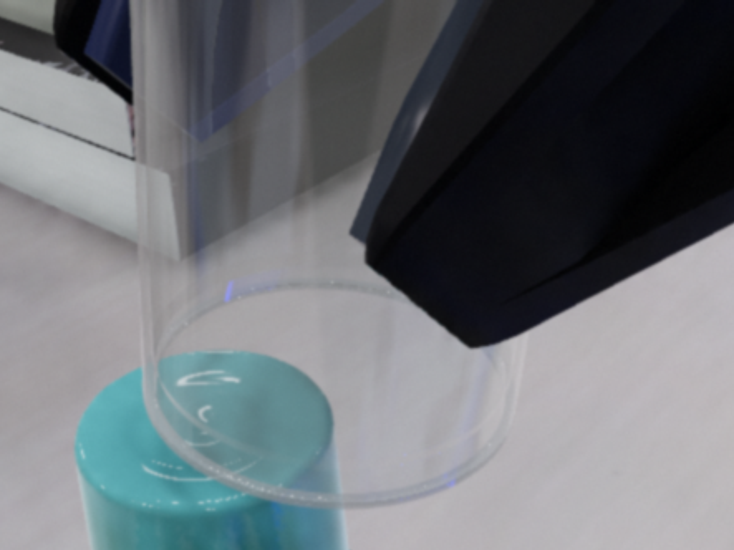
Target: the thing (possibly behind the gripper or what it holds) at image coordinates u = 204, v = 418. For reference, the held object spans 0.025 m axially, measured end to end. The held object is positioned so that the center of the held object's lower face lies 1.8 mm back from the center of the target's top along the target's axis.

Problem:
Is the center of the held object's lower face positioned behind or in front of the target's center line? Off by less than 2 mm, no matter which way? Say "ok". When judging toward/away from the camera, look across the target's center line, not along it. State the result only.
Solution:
ok

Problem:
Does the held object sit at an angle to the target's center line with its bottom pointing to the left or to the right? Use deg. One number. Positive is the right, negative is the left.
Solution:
-5

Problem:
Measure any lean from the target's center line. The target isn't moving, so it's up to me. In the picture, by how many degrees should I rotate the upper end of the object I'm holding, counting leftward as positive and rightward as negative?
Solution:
5°

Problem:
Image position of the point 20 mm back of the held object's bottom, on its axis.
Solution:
(357, 14)

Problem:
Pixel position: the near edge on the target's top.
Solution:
(204, 510)

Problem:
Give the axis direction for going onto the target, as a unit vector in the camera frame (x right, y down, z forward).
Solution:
[0.00, 0.79, 0.61]

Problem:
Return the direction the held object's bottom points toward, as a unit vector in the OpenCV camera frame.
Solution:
[-0.08, 0.79, 0.61]

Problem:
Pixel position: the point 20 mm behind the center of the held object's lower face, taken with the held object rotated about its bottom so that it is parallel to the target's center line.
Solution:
(321, 13)
